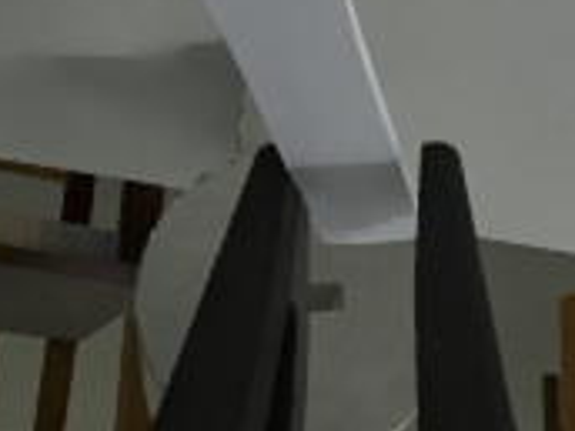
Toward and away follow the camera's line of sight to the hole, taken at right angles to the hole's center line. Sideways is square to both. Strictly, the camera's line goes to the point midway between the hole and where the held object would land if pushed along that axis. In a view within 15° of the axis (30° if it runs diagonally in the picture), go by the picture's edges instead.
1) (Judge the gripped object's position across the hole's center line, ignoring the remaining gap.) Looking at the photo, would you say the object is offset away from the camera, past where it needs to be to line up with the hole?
No
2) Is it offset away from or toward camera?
Toward
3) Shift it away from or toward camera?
Away
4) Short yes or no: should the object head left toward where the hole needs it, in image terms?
Yes
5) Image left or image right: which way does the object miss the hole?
Image right
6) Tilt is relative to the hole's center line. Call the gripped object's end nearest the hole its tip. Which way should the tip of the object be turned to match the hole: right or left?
Left
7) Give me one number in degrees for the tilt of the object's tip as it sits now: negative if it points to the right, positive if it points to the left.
-9°
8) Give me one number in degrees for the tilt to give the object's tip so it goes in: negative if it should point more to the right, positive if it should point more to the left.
+9°
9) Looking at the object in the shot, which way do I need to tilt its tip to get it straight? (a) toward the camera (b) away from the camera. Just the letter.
a
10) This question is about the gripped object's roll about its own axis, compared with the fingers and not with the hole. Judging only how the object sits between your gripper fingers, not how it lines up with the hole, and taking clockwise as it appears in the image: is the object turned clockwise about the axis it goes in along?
No
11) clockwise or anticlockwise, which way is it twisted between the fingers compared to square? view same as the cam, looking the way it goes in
anticlockwise
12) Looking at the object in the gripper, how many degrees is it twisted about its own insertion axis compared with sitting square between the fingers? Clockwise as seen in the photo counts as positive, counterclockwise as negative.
-5°
